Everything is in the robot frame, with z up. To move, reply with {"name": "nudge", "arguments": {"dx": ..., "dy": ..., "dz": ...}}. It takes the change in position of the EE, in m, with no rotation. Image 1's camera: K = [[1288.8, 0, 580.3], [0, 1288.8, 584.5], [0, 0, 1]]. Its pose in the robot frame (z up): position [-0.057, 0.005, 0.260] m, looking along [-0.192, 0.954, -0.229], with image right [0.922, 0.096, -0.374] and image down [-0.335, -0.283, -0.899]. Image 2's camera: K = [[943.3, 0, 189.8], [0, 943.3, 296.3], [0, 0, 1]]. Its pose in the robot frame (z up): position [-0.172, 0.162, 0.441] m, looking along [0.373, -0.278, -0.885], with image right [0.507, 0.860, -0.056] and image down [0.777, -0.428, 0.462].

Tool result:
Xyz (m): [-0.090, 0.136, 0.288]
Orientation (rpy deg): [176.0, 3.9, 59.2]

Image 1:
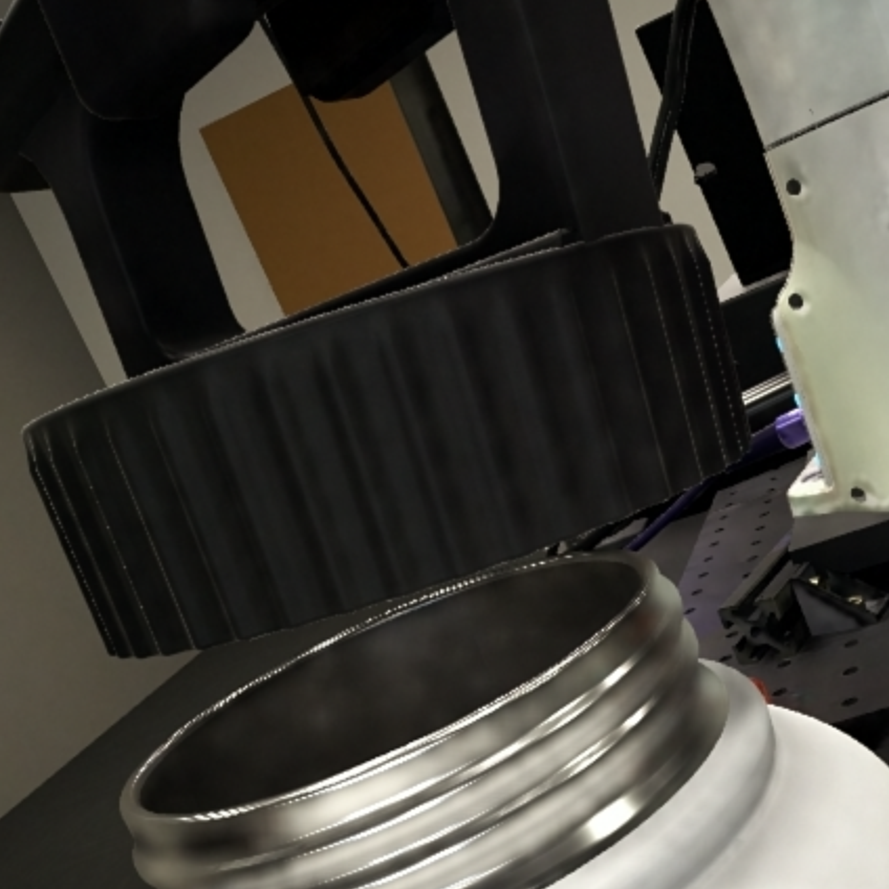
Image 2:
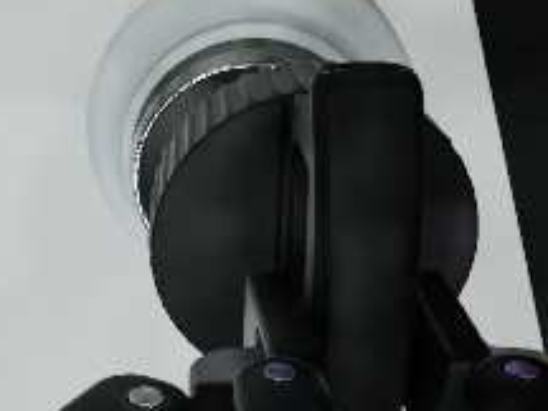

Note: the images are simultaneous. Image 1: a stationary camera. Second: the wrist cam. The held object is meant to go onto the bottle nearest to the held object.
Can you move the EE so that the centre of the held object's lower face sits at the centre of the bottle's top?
{"name": "nudge", "arguments": {"dx": -0.007, "dy": -0.008, "dz": -0.009}}

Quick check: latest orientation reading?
[176.0, 3.9, 59.2]

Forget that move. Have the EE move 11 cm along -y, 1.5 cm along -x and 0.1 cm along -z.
{"name": "nudge", "arguments": {"dx": -0.015, "dy": -0.110, "dz": -0.001}}
